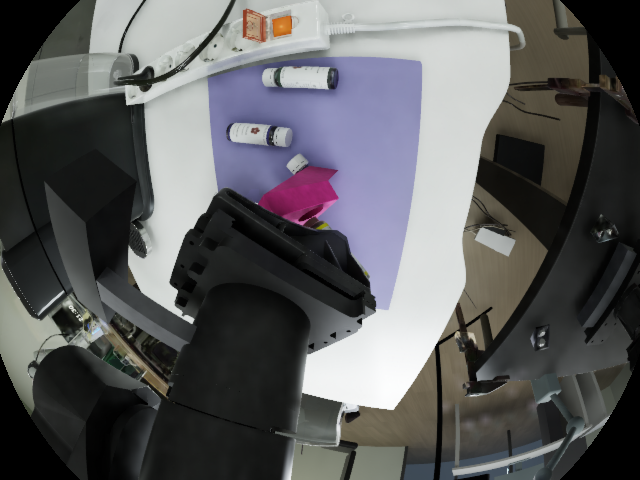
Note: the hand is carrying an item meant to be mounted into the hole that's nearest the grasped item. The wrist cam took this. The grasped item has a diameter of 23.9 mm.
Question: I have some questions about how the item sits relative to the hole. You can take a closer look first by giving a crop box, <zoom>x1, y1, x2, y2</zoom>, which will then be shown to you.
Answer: <zoom>250, 160, 350, 260</zoom>
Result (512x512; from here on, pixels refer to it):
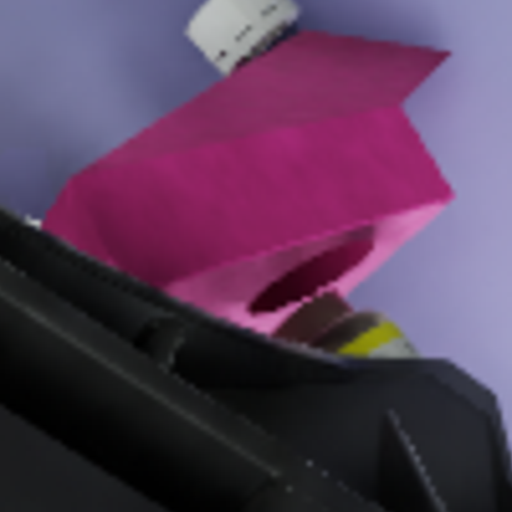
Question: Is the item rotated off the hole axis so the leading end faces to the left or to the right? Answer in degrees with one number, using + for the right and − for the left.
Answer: -10
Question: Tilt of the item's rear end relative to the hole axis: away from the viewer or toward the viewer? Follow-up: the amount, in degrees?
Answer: 3° toward
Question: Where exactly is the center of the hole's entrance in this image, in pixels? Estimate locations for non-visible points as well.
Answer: [311, 277]
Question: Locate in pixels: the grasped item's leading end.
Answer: [301, 319]
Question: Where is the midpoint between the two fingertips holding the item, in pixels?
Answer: [415, 423]
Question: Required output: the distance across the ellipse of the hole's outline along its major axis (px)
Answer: 145
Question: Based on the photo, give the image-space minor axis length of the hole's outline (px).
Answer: 33
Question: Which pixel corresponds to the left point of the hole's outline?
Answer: [248, 313]
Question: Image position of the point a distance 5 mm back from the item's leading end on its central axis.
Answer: [319, 341]
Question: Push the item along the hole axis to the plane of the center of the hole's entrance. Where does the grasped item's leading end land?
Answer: [281, 285]
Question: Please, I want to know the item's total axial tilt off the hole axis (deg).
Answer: 10
